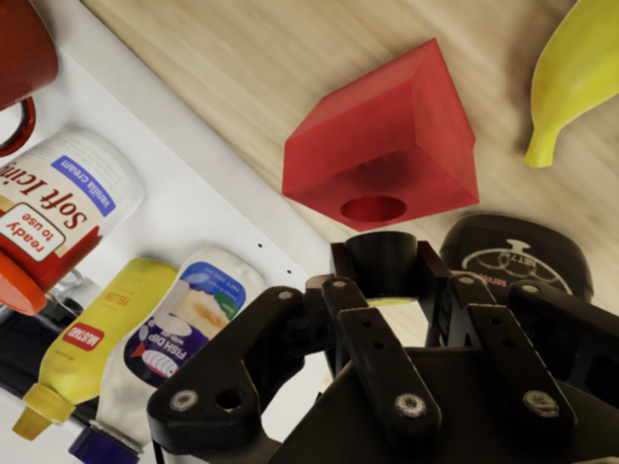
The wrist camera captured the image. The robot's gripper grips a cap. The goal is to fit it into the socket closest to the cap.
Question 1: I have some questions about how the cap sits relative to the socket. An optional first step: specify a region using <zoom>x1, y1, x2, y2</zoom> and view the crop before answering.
<zoom>230, 60, 530, 360</zoom>
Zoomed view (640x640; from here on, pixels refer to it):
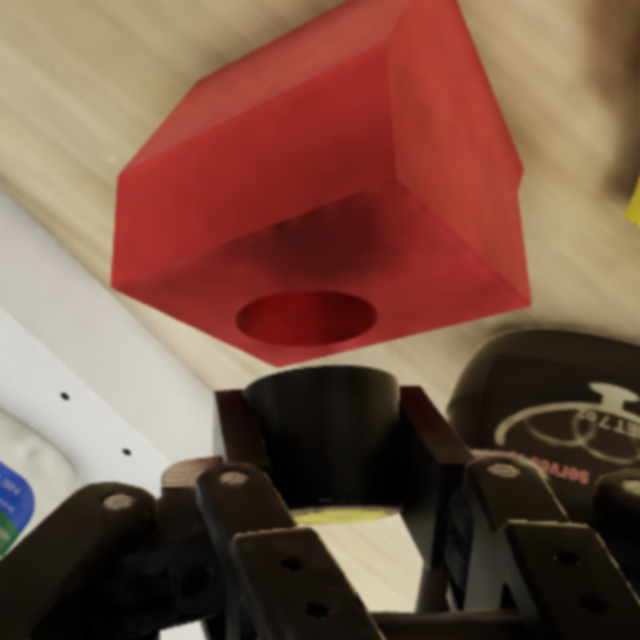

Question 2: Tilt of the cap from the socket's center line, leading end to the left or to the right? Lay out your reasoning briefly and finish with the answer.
Leading end at (319, 388)
20 mm back along its center line: (327, 484)
If it were straight, that would be at (322, 484)
The difference has a component of 5.5 px to the right
At about 5.1 px/mm, that's 5.5 / 5.1 = 1.1 mm
Its rear end leans asin(1.1 / 20) = 3° that way, so its leading end points to the left
Answer: Left

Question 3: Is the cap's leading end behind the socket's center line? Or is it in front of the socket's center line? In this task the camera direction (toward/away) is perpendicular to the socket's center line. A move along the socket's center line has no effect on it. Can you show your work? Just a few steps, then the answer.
Leading end at (319, 388), socket at (305, 320)
Gap along the axis ≈ 25.9 mm
Pushed straight in, it lands at (315, 276)
Its miss has a component of 43.7 px toward the viewer
Scale that way ≈ 1.8 px/mm
Offset = 43.7 / 1.8 = 24.3 mm
Answer: In front

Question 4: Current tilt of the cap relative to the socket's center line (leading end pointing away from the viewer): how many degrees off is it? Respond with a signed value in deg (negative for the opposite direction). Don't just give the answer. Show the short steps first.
If it were straight, the cap would be seen about 72° from end-on
It's seen about 74° from end-on
Its rear end leans 74 - 72 = 2° away from the viewer, so its leading end points toward the viewer
Answer: -2

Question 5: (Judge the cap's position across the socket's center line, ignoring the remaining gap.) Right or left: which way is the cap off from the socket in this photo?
It's off to the right.

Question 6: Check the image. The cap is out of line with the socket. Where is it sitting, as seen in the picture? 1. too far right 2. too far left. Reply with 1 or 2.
1

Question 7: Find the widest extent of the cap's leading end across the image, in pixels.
157

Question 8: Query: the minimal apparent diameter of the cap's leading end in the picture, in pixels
43

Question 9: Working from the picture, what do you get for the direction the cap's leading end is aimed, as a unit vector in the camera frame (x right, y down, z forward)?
[-0.03, -0.95, 0.32]

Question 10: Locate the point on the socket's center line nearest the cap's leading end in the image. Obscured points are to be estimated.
(308, 421)
